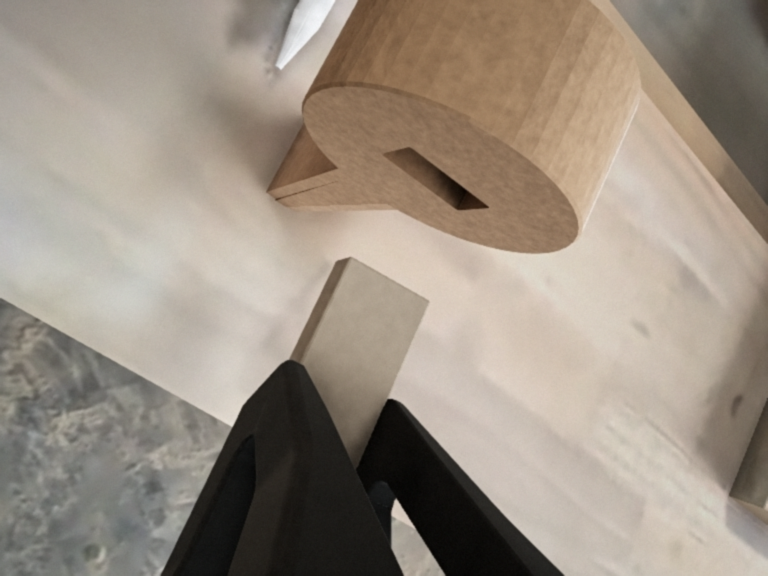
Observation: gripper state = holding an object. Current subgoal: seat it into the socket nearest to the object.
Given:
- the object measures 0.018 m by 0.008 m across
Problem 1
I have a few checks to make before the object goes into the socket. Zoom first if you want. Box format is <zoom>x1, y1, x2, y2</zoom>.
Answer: <zoom>180, 60, 630, 510</zoom>
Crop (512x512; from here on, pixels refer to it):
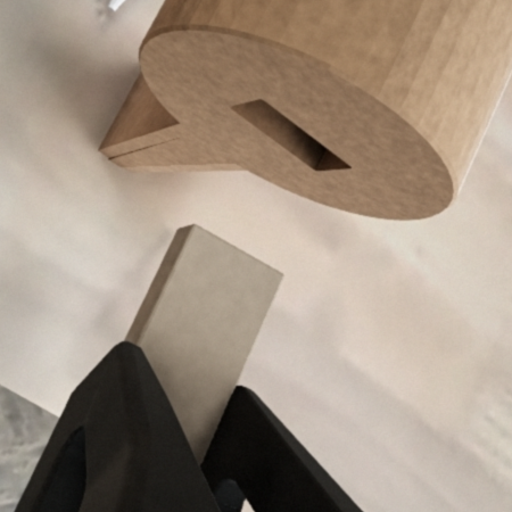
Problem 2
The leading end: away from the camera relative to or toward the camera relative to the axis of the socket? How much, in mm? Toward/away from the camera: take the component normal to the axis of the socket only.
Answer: away, 0.3 mm
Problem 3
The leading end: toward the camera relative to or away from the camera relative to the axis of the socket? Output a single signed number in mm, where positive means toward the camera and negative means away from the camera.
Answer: -0.3
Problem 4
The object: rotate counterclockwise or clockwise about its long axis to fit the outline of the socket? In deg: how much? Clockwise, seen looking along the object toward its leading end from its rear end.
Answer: clockwise, 8 deg
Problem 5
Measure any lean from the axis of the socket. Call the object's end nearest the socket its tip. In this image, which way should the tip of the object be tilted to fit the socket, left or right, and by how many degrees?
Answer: Right, 2 degrees
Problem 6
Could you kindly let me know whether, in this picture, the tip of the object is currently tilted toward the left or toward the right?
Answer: The tip is tilted toward the left.
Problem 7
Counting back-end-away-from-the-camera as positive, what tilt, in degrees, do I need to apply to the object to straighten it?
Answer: 3 degrees
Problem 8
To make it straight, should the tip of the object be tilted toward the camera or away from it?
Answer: The tip should be tilted 3° toward the camera.
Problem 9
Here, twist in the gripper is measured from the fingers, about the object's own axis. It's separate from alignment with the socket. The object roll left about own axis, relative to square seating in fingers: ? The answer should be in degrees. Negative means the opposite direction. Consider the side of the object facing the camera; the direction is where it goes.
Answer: 7
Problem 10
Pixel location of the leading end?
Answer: (231, 250)
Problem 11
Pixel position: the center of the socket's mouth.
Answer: (290, 137)
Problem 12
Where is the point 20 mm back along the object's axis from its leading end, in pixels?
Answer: (181, 361)
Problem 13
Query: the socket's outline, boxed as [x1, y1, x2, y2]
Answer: [228, 98, 353, 171]
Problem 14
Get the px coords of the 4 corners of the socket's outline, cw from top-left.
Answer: (228, 106), (261, 98), (353, 168), (315, 171)
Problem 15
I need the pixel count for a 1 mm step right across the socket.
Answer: 5.9
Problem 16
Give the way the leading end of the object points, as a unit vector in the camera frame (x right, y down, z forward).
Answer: [0.40, -0.89, 0.23]
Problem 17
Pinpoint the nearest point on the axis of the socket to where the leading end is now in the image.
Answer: (234, 251)
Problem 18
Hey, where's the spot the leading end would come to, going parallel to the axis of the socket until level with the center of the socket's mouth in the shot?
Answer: (288, 137)
